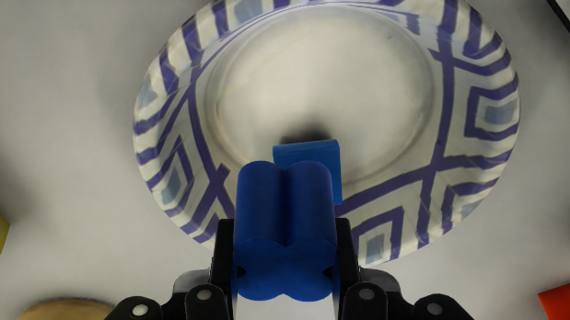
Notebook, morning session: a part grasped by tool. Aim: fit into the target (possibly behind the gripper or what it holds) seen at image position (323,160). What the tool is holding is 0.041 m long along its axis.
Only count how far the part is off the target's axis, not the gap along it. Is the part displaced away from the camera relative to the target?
Yes
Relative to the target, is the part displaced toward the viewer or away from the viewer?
Away from the viewer
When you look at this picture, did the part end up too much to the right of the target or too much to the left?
left
